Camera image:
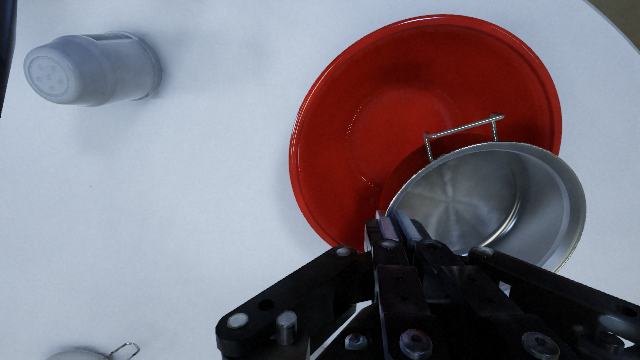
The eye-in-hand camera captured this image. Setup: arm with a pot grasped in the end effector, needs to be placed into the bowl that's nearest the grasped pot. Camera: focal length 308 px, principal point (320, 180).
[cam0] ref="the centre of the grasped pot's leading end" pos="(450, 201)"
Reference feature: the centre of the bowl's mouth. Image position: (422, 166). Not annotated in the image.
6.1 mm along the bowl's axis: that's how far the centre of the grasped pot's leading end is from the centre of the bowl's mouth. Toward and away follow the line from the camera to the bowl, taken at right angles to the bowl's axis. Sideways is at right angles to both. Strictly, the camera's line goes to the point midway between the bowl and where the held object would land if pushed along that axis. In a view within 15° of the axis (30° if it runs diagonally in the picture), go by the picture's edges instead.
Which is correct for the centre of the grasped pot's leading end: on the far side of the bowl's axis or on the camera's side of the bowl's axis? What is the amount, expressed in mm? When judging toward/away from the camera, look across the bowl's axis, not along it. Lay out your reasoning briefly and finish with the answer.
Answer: Leading end at (450, 201), bowl at (422, 166)
Gap along the axis ≈ 6.1 mm
Pushed straight in, it lands at (446, 196)
Its miss has a component of 39.0 px away from the camera
Scale that way ≈ 1.4 px/mm
Offset = 39.0 / 1.4 = 27.9 mm
So: Far side, 27.9 mm

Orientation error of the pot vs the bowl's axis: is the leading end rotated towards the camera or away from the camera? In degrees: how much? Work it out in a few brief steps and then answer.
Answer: If it were straight, the pot would be seen about 36° from end-on
It's seen about 35° from end-on
Its rear end leans 36 - 35 = 1° towards the camera, so its leading end points away from the camera
So: Away, 1 degree
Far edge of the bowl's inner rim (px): (485, 244)
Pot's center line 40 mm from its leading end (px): (479, 238)
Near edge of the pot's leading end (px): (410, 152)
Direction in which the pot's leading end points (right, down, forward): [0.01, -0.41, 0.91]
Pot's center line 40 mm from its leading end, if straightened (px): (480, 238)
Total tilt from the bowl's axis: 0 degrees
